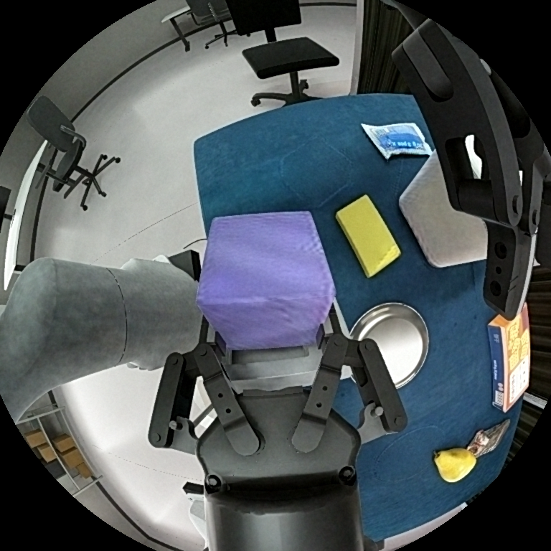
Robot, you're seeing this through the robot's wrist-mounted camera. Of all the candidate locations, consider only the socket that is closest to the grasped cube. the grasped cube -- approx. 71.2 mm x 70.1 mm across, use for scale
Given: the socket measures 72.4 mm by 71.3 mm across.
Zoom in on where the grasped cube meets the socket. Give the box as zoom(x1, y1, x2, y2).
zoom(160, 210, 360, 410)
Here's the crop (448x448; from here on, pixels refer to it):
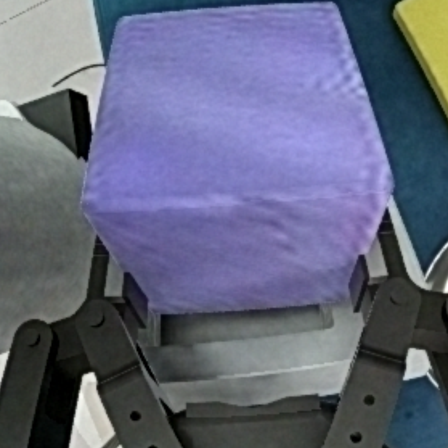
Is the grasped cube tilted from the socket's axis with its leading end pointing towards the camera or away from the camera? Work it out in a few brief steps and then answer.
Leading end at [243, 222]
50 mm back along its center line: [234, 138]
If it were straight, that would be at [232, 117]
The difference has a component of 18.5 px towards the camera
At about 2.09 px/mm, that's 18.5 / 2.09 = 8.9 mm
Its rear end leans asin(8.9 / 50) = 10° that way, so its leading end points away from the camera
So: away
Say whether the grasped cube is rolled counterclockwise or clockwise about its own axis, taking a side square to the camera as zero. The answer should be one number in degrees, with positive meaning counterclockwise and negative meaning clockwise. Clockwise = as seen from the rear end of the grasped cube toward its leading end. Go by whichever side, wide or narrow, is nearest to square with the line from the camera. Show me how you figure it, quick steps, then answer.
Across its leading end, its midline runs from [153, 228] to [334, 214]
Square to the camera, that would run from [153, 230] to [333, 212]
So it's rolled about 2° clockwise
So: -2
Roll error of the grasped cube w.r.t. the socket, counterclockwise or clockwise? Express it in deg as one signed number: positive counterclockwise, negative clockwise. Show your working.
Across its leading end, its midline runs from [153, 228] to [334, 214]
Matched to the socket, that would run from [153, 231] to [333, 211]
So it's rolled about 2° clockwise
So: -2
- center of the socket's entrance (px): [231, 260]
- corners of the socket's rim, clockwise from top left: [150, 203], [302, 187], [335, 327], [143, 347]
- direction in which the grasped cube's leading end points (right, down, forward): [0.02, 0.62, 0.78]
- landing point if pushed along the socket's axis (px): [246, 252]
